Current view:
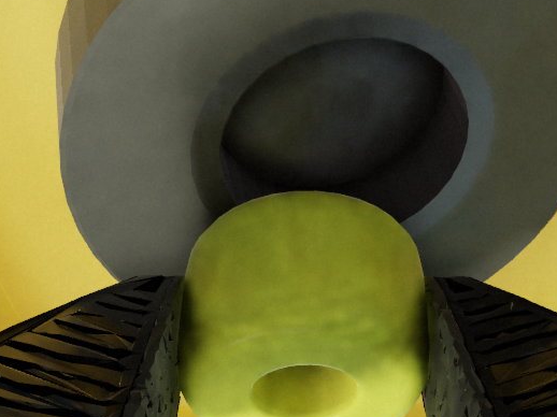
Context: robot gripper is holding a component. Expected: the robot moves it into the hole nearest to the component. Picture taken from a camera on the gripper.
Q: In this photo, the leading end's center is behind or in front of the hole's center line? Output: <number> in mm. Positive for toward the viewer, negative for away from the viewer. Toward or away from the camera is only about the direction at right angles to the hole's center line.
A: -10
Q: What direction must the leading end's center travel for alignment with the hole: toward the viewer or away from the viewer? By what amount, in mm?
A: toward, 10 mm
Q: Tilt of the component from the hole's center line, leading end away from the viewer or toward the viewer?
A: toward
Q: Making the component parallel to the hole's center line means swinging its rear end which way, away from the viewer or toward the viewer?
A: toward
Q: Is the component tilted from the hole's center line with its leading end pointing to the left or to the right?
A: right
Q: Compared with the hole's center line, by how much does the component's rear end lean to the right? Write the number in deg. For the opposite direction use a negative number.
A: -13
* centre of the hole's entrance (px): (347, 144)
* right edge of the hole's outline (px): (467, 106)
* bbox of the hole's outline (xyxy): [220, 36, 468, 242]
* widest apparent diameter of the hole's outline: 254 px
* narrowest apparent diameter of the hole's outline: 198 px
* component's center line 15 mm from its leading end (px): (305, 363)
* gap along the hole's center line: 6 mm
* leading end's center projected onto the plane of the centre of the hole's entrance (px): (297, 225)
